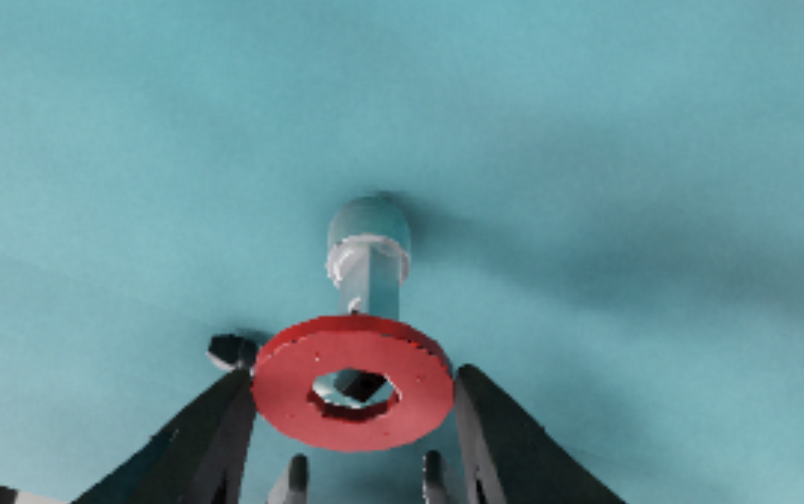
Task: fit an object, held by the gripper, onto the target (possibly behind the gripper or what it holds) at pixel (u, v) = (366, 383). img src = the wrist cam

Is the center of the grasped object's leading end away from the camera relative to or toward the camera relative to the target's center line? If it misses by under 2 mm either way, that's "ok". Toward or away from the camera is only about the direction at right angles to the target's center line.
toward
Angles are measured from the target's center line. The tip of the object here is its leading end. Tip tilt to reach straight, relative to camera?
3.6° away from the camera.
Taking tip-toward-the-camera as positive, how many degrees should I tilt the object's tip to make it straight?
-3.6 degrees
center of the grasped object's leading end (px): [353, 379]
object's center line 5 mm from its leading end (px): [353, 398]
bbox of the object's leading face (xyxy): [254, 312, 453, 434]
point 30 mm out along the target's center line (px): [364, 495]
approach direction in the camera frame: [0.00, -0.76, 0.65]
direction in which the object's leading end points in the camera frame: [0.00, -0.80, 0.60]
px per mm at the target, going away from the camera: 2.9
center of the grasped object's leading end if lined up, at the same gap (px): [366, 400]
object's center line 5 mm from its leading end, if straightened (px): [353, 397]
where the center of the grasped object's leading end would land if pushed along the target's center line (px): [354, 362]
